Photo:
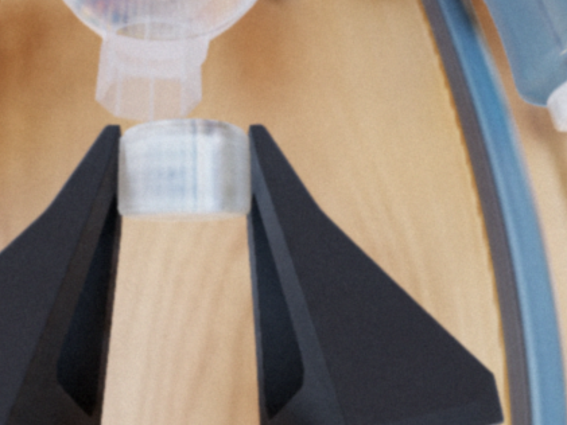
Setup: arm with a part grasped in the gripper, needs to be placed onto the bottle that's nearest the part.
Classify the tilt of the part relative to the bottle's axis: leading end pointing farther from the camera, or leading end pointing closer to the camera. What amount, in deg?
closer, 10.8 degrees

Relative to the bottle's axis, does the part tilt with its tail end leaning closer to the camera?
no

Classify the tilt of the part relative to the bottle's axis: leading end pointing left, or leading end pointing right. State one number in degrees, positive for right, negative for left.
-1.1

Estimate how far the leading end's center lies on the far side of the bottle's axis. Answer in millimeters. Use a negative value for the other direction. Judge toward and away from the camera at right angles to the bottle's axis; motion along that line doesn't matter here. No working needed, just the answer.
3.3

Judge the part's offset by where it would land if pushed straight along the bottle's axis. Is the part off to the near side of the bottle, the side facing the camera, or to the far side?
far
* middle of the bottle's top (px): (147, 100)
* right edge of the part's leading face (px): (243, 132)
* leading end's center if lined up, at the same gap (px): (146, 126)
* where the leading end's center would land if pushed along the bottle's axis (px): (184, 107)
